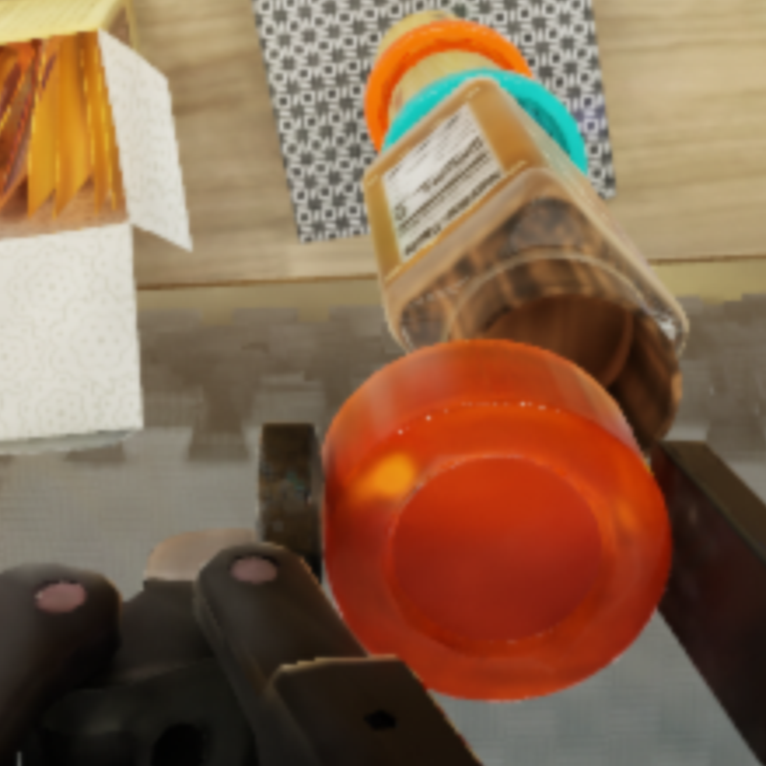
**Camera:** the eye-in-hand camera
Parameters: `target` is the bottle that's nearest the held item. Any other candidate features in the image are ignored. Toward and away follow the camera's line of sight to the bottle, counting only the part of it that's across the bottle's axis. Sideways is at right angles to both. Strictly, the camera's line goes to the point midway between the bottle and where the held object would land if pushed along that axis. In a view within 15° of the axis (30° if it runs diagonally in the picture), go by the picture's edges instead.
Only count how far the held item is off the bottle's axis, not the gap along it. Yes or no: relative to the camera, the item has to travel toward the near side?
No

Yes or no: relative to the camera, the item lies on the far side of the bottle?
No

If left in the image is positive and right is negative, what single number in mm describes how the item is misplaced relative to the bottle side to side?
+17.3 mm
